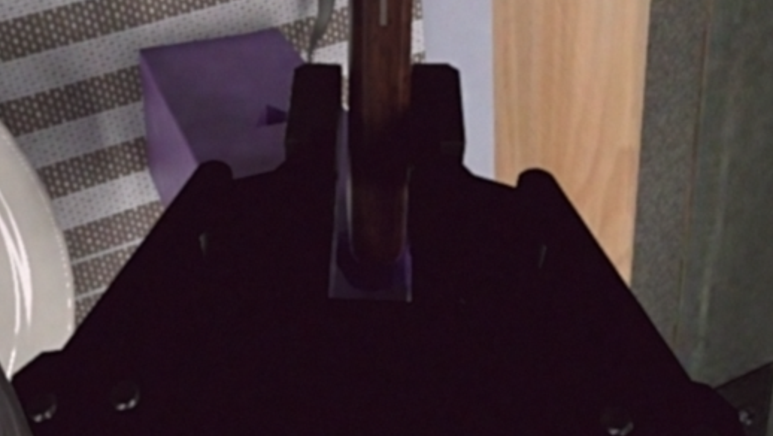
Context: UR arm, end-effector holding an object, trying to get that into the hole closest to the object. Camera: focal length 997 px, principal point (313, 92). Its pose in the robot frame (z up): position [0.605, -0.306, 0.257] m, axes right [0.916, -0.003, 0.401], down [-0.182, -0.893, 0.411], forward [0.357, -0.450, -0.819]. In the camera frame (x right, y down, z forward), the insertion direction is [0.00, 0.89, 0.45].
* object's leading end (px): (374, 243)
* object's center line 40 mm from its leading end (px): (379, 73)
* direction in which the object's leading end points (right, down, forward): [0.02, 0.80, 0.60]
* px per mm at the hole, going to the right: 5.2
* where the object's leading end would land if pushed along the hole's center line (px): (374, 257)
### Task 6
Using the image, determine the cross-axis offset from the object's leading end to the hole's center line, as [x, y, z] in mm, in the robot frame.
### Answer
[-0.1, 0.0, -0.5]
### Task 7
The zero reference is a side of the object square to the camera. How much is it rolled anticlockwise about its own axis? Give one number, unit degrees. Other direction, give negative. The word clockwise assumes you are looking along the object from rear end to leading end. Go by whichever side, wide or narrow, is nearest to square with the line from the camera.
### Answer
5
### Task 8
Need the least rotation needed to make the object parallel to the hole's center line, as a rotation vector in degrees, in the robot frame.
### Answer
[-9, 0, -5]
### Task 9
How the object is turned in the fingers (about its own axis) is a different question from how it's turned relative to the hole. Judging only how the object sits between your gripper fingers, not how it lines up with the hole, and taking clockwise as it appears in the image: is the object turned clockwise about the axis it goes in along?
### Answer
No
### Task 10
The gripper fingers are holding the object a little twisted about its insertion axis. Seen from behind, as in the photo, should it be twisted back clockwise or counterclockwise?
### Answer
Clockwise
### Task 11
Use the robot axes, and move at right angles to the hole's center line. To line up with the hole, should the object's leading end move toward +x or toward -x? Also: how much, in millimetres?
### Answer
-x, 0.1 mm
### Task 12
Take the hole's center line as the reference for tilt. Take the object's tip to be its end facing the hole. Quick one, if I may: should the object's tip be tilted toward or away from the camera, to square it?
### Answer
Toward
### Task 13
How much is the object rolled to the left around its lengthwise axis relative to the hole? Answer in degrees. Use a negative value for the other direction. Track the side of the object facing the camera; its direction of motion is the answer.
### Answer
19
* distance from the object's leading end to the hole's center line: 0.5 mm
